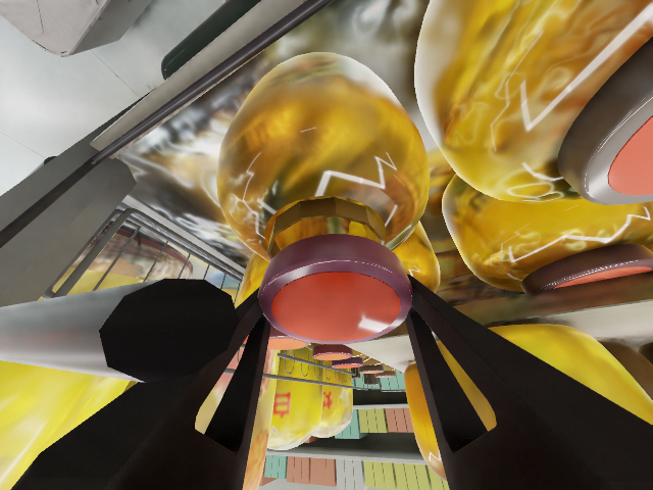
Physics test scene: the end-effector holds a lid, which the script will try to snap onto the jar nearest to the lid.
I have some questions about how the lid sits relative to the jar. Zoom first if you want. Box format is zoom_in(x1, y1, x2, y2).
zoom_in(210, 120, 460, 370)
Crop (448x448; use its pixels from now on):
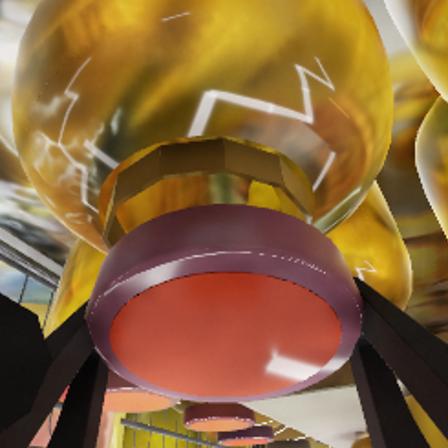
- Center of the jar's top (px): (209, 243)
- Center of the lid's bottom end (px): (223, 300)
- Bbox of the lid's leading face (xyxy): [97, 203, 350, 362]
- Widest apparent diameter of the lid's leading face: 253 px
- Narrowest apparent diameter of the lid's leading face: 158 px
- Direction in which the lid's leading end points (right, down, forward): [0.00, -0.66, 0.75]
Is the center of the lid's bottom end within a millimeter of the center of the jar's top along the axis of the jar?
No
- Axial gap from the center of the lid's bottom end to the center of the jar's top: 15.2 mm
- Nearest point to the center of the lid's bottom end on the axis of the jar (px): (210, 289)
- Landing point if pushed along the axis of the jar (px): (220, 256)
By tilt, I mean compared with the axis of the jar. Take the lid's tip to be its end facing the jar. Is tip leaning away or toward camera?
away
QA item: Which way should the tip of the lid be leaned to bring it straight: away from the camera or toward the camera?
The tip should be leaned 11° toward the camera.
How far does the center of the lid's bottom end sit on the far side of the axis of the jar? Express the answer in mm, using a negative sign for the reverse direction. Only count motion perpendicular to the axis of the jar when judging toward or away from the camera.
+7.5
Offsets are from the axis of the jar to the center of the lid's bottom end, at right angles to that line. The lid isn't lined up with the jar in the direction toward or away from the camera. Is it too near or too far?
Too far
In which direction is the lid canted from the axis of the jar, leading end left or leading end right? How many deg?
Right, 1°
